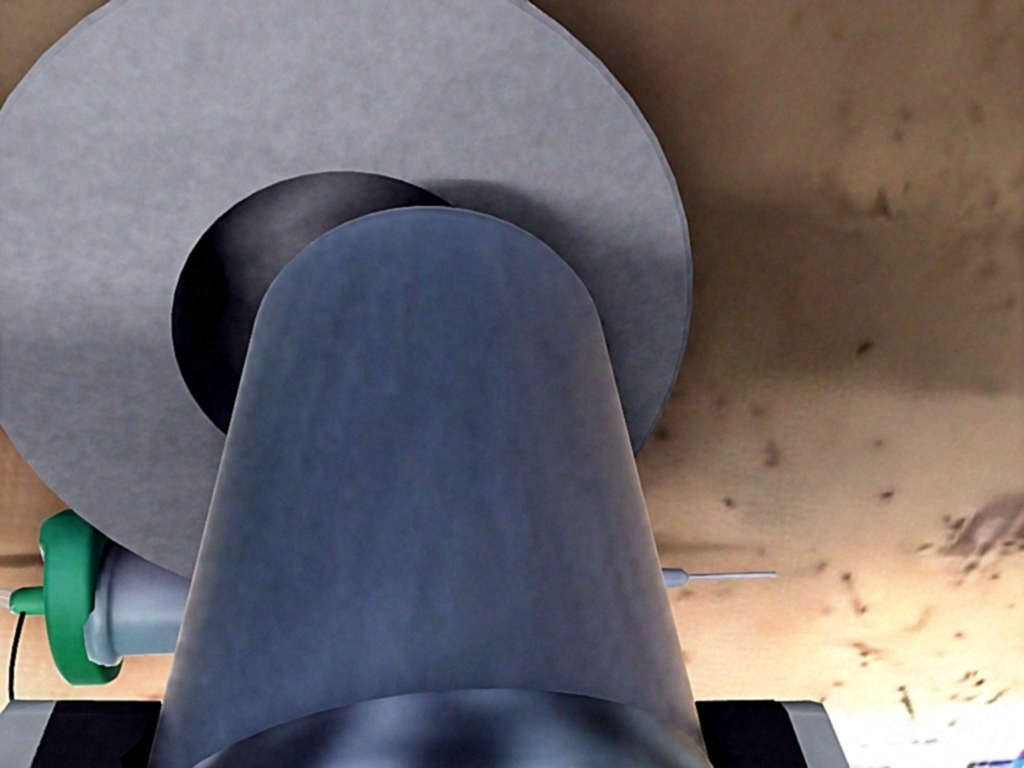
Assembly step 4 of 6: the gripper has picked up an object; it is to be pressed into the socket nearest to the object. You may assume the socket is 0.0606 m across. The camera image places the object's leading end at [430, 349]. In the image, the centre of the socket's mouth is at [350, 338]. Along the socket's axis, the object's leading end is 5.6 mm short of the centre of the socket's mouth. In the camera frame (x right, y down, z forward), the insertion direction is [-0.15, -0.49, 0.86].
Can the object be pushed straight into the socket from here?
No. Swing the object's rear end 5° right and 11° closer to the camera, pivoting on its leading end. Move the object 13.8 mm left. Then push it straight in.
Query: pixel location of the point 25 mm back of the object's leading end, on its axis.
[431, 449]
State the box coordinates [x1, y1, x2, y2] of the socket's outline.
[171, 171, 518, 477]
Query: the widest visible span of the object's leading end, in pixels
335
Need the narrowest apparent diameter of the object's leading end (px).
263
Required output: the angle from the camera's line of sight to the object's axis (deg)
38
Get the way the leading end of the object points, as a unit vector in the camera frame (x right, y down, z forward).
[-0.07, -0.65, 0.76]
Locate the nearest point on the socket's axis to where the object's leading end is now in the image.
[350, 353]
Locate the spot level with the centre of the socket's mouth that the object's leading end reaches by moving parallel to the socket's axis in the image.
[428, 334]
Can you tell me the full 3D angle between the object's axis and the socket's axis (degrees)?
12
